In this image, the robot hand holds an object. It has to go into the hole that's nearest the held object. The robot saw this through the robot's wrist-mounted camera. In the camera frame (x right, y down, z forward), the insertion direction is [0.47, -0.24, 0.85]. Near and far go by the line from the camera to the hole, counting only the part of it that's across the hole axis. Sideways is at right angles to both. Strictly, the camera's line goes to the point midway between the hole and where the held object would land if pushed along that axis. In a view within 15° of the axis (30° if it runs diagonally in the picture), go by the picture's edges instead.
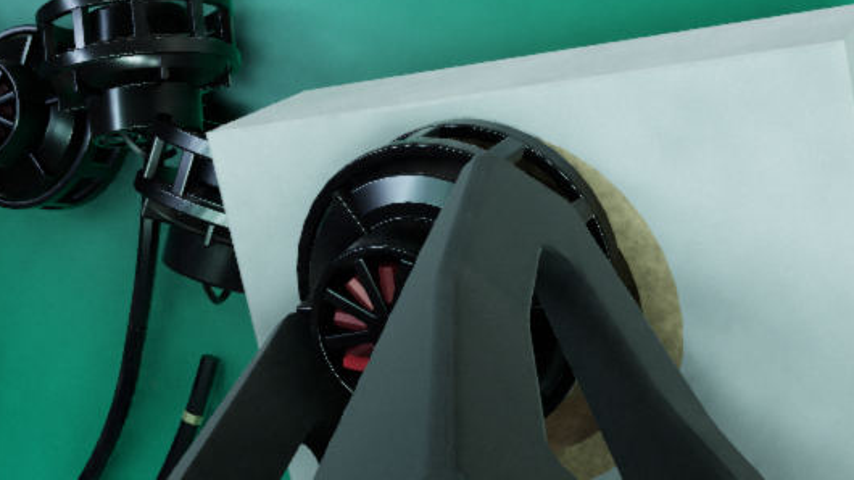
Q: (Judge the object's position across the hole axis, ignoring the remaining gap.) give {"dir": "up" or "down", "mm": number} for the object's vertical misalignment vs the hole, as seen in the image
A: {"dir": "up", "mm": 6.3}

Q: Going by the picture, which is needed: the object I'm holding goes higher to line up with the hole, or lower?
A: lower

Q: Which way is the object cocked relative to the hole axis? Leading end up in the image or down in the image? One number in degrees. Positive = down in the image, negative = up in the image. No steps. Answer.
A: -1

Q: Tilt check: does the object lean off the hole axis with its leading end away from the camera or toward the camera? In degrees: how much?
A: 0°

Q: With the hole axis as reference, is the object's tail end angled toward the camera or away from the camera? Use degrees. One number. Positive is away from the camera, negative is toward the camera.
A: 0
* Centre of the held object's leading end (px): (478, 260)
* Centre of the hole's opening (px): (493, 312)
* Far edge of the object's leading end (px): (387, 340)
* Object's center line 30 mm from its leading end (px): (375, 347)
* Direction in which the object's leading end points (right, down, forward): [0.46, -0.24, 0.85]
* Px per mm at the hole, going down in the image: 7.7
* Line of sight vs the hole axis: 32°
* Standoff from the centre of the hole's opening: 0.7 mm
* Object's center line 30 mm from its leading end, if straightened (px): (372, 346)
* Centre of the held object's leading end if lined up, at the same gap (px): (491, 314)
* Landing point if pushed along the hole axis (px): (480, 259)
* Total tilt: 1°
